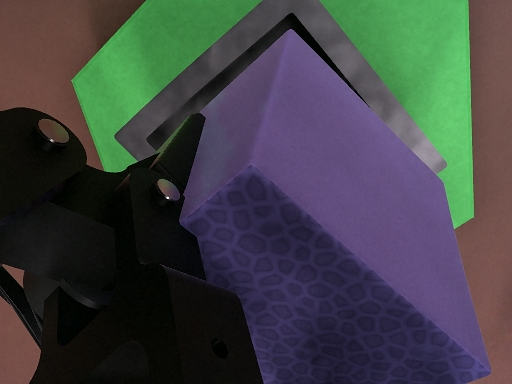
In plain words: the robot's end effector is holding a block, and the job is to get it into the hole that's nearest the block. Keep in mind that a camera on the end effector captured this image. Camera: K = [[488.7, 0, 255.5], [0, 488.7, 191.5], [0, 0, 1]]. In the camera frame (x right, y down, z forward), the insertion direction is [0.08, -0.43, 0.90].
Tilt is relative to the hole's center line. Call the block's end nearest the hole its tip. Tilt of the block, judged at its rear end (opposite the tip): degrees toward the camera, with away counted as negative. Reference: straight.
-11°
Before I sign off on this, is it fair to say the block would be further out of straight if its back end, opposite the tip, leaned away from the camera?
Yes
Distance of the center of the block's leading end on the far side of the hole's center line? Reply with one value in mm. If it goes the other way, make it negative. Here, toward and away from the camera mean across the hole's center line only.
-2.6
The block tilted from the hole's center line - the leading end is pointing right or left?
Right
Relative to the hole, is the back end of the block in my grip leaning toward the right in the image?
No
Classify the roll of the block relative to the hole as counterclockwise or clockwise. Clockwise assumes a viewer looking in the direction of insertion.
Counterclockwise
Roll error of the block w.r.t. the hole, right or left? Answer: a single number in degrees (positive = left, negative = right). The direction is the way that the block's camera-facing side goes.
4
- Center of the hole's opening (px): [278, 151]
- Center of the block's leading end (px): [288, 173]
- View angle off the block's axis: 35 degrees
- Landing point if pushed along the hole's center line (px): [290, 144]
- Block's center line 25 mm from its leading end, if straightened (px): [286, 215]
